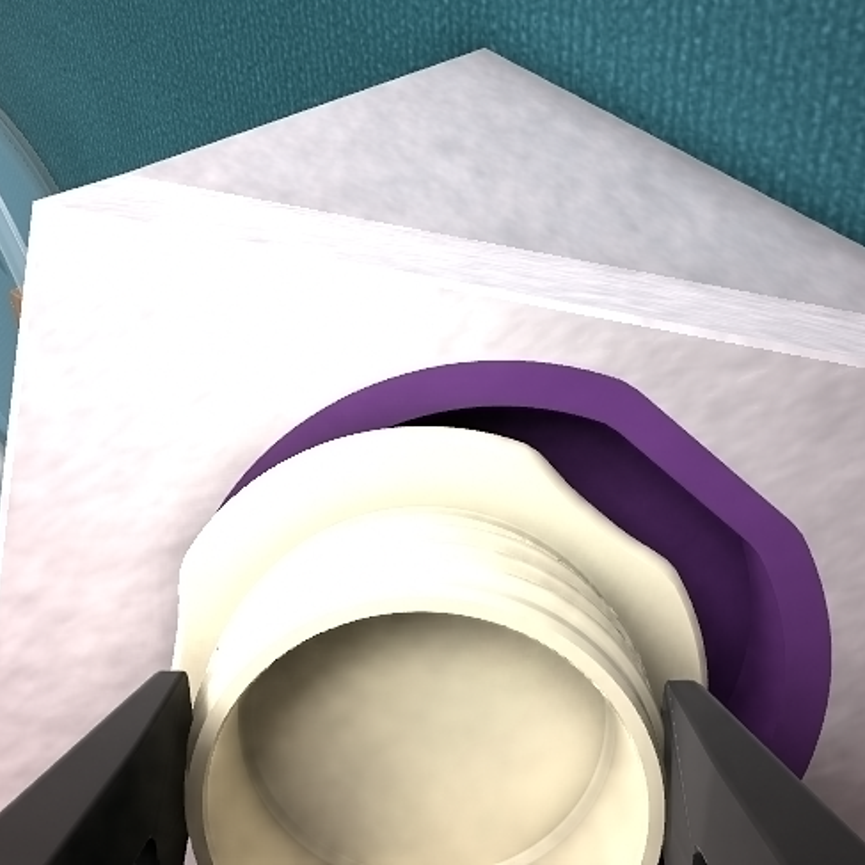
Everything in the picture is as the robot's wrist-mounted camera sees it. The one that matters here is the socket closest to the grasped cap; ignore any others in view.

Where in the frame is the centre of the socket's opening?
(499, 674)
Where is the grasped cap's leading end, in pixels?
(426, 682)
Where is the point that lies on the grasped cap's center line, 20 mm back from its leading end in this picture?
(424, 799)
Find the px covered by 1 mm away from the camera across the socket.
7.7
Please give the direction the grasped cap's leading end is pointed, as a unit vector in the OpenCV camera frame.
[0.03, -0.20, 0.98]
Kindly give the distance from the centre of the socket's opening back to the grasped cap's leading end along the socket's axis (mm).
1.5 mm
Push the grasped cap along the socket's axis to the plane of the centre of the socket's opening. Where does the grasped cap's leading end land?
(426, 675)
